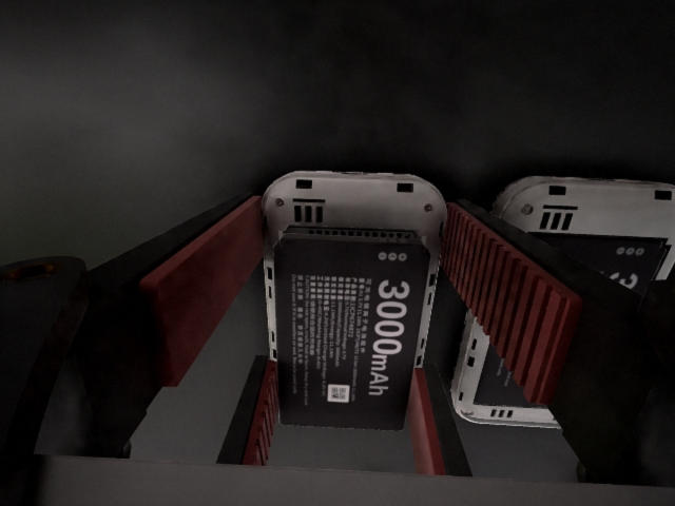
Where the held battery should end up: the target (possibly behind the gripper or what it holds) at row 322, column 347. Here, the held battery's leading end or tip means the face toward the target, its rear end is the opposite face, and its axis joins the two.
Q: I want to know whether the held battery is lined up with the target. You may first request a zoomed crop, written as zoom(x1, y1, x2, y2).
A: zoom(180, 160, 470, 450)
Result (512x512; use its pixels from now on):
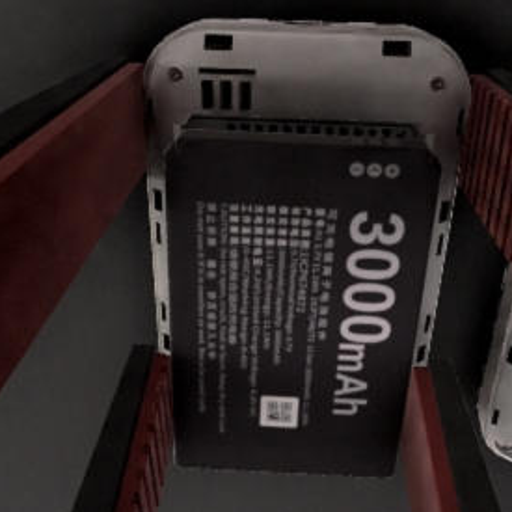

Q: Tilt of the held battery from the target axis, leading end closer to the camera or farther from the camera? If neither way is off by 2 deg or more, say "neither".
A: Farther

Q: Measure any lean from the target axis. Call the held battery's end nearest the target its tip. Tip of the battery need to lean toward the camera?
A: Yes
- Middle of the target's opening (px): (295, 287)

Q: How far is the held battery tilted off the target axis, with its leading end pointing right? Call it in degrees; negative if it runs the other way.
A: -1
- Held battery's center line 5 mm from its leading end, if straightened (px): (292, 325)

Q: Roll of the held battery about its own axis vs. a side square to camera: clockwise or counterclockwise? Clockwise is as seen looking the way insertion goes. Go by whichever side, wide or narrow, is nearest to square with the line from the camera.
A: Clockwise
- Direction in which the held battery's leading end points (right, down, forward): [0.03, -0.37, 0.93]
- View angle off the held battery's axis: 36 deg
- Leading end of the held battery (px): (293, 309)

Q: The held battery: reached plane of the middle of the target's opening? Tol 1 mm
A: No
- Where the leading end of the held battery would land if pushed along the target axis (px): (293, 287)

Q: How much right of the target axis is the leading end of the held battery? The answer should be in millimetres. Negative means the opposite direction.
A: -0.4
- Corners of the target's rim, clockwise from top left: (171, 109), (438, 120), (393, 426), (186, 415)
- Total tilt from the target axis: 3 deg
